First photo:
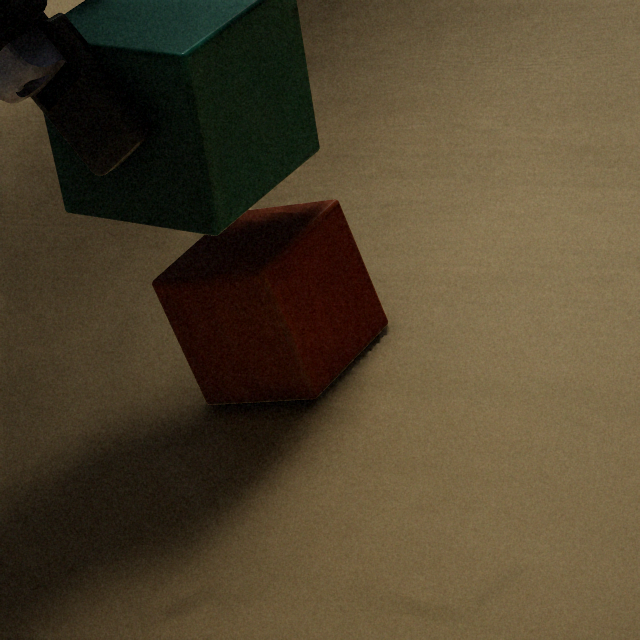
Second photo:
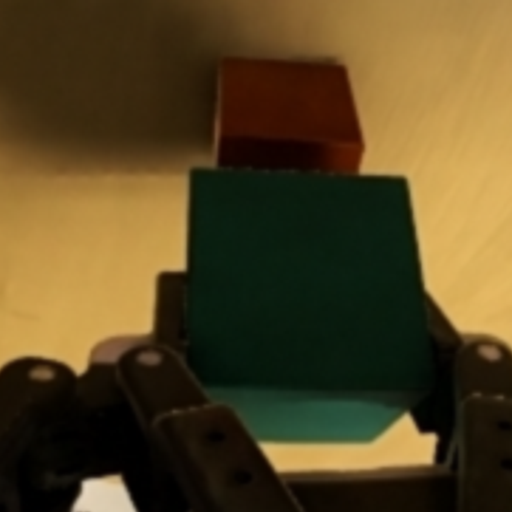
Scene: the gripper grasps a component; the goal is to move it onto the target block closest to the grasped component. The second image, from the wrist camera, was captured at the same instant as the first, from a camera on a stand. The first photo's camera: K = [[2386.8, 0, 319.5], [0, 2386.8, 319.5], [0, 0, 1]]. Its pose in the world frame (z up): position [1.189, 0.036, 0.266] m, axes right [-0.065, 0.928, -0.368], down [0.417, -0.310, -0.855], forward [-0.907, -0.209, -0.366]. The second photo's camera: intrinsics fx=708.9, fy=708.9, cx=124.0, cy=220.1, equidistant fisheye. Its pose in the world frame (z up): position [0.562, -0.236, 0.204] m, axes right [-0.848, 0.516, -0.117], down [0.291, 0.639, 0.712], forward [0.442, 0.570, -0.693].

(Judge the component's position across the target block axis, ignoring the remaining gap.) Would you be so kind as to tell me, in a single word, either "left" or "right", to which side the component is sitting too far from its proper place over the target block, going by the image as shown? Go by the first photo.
left
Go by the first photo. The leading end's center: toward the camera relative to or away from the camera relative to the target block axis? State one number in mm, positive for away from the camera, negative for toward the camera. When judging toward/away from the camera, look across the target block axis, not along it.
+4.1
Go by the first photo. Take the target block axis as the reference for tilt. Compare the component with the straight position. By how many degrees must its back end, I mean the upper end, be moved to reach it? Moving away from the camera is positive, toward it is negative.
+9°
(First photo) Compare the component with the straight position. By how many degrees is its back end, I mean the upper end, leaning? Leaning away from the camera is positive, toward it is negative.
-9°
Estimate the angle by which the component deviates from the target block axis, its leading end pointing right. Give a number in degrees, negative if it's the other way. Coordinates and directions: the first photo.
-11
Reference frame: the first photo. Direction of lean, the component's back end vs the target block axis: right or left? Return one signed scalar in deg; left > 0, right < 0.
-11
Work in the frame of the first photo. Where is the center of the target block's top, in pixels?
(243, 239)
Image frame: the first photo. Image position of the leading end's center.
(194, 182)
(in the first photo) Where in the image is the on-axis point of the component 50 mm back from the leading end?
(159, 7)
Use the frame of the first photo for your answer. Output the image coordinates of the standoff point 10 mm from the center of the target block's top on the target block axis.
(229, 206)
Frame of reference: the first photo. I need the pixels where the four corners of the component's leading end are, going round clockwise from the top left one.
(63, 214), (173, 130), (322, 150), (217, 239)
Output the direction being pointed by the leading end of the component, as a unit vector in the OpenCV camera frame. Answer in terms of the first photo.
[0.15, 0.86, 0.49]
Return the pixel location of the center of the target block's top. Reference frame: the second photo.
(284, 194)
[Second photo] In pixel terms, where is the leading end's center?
(287, 224)
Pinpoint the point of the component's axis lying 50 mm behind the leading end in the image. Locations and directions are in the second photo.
(291, 419)
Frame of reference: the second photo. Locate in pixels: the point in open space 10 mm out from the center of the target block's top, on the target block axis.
(286, 219)
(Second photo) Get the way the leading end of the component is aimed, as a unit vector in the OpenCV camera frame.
[0.08, -0.86, 0.50]
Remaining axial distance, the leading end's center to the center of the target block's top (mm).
18.8 mm
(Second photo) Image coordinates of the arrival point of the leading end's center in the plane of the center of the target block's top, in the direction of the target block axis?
(283, 174)
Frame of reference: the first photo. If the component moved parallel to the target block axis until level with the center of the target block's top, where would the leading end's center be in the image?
(221, 244)
